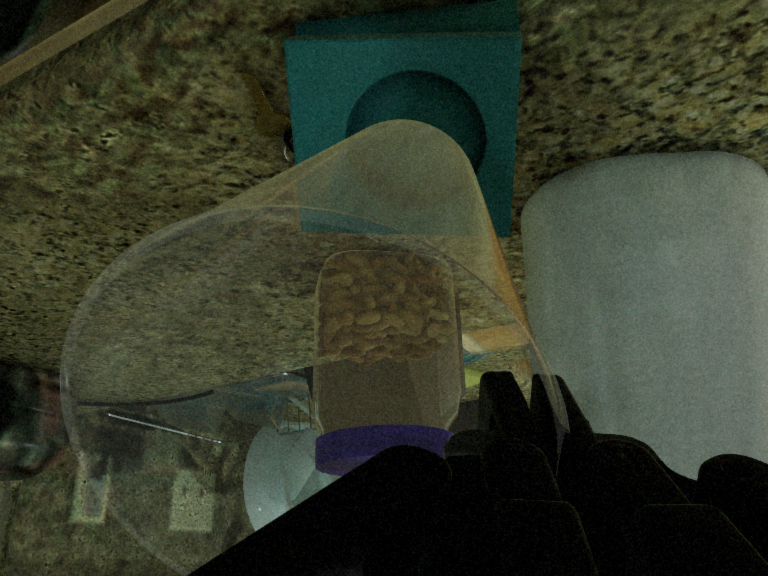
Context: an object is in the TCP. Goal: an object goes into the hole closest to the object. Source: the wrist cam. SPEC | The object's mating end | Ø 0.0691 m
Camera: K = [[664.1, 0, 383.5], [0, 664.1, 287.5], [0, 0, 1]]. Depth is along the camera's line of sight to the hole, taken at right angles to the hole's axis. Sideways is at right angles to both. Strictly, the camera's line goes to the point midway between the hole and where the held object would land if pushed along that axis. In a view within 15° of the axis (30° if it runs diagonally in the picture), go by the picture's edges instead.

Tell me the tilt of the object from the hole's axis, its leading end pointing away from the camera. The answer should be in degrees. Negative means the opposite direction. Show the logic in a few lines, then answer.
Leading end at [404, 189]
50 mm back along its center line: [389, 229]
If it were straight, that would be at [388, 230]
The difference has a component of 1.2 px toward the camera
At about 2.3 px/mm, that's 1.2 / 2.3 = 0.5 mm
Its tail end leans asin(0.5 / 50) = 1° that way, so its leading end points away from the camera
=> +1
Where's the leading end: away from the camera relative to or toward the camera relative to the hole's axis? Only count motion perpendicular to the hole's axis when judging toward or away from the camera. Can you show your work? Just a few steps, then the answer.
Leading end at [404, 189], hole at [414, 143]
Gap along the axis ≈ 28.4 mm
Pushed straight in, it lands at [411, 171]
Its miss has a component of 26.7 px away from the camera
Scale that way ≈ 1.96 px/mm
Offset = 26.7 / 1.96 = 13.6 mm
=> away
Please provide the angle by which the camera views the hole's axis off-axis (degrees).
16
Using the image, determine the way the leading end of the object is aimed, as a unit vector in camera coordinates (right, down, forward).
[0.15, -0.45, 0.88]
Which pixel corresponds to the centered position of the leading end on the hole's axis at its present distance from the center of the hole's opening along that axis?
[407, 160]
